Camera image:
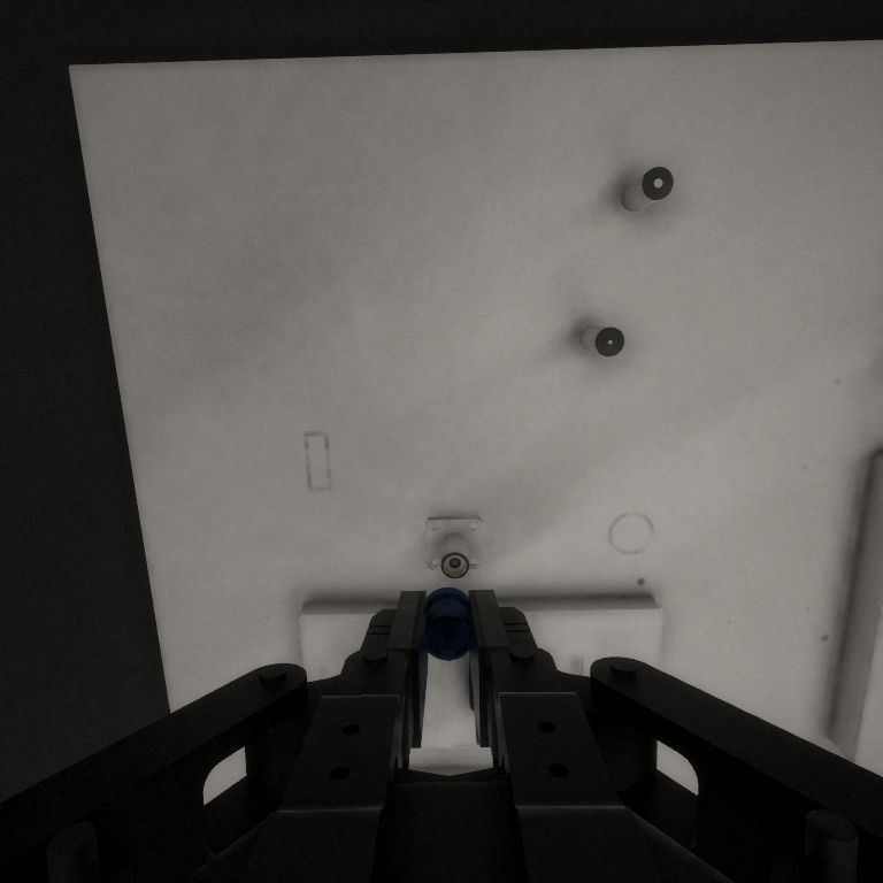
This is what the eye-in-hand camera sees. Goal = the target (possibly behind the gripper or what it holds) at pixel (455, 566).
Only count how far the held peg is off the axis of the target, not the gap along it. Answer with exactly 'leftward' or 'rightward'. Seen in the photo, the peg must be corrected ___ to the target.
rightward
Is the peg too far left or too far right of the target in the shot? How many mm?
Left, 2.4 mm
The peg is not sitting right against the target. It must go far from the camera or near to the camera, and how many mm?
Near to the camera, by 9.8 mm.
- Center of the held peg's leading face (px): (447, 609)
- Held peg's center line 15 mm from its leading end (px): (448, 638)
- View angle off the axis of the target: 26°
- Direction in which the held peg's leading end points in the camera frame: [0.00, -0.22, 0.98]
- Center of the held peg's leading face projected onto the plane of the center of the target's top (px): (447, 596)
